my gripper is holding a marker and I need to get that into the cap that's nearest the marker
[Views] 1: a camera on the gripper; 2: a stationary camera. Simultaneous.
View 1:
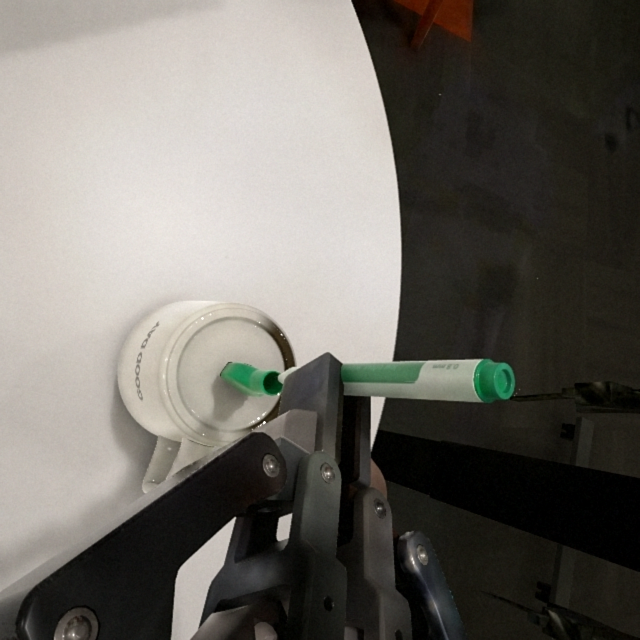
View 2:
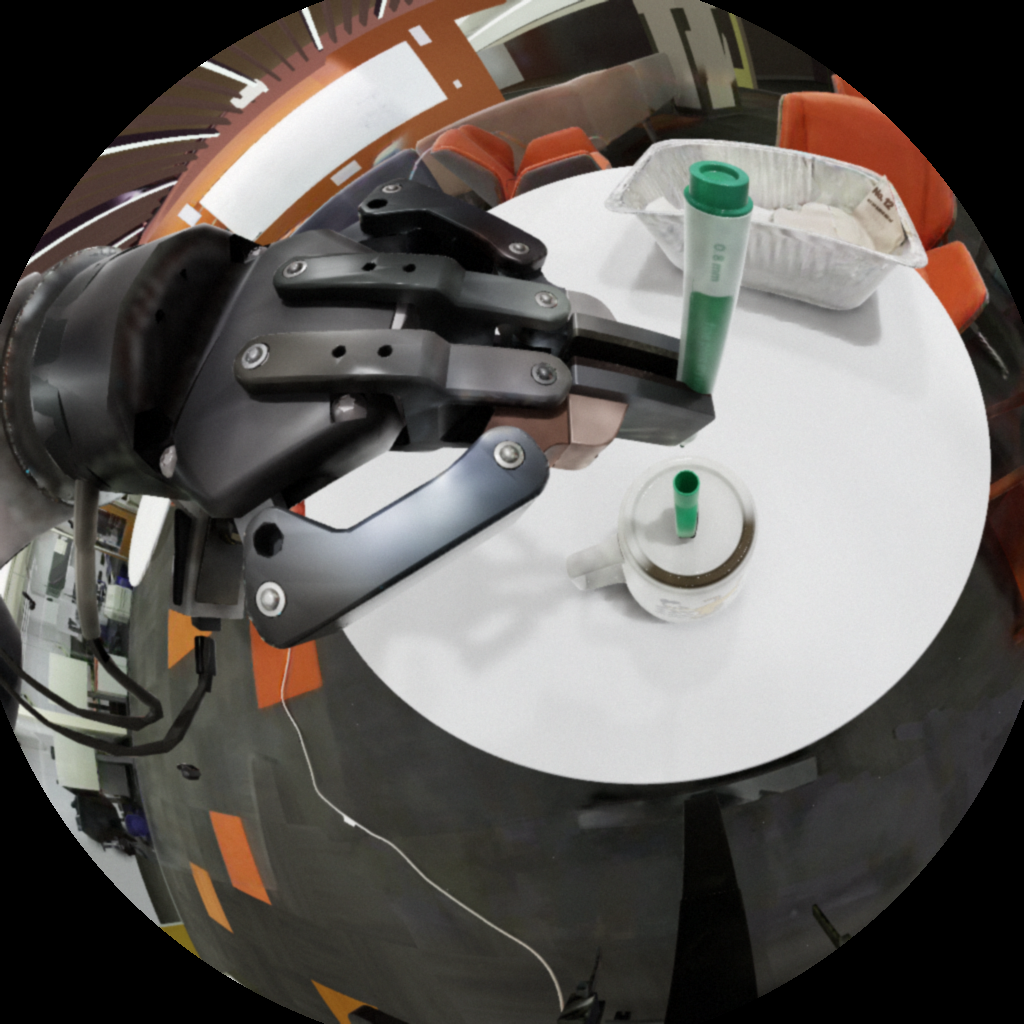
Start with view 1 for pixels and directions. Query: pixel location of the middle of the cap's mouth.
(273, 383)

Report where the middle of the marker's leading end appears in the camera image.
(274, 378)

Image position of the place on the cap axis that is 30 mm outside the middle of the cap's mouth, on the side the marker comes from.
(304, 386)

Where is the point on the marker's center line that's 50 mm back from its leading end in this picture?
(359, 379)

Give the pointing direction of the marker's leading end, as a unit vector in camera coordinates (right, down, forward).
[-0.61, 0.09, 0.79]

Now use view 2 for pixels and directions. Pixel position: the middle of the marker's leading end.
(681, 447)

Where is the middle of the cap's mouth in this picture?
(686, 482)

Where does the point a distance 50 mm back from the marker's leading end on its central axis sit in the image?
(699, 366)

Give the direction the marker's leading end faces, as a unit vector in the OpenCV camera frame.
[0.32, 0.23, 0.92]

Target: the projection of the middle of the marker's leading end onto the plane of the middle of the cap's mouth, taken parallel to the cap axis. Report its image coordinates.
(682, 466)

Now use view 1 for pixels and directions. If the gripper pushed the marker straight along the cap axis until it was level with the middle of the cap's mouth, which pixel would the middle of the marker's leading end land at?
(259, 376)

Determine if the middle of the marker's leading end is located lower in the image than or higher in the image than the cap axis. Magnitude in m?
Higher, 0.0020 m

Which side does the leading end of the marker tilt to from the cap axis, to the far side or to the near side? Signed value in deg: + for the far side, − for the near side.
-9

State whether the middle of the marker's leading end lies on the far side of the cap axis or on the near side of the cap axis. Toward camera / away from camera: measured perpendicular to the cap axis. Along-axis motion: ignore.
Near side

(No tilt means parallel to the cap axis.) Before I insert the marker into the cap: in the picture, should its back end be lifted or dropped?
Dropped
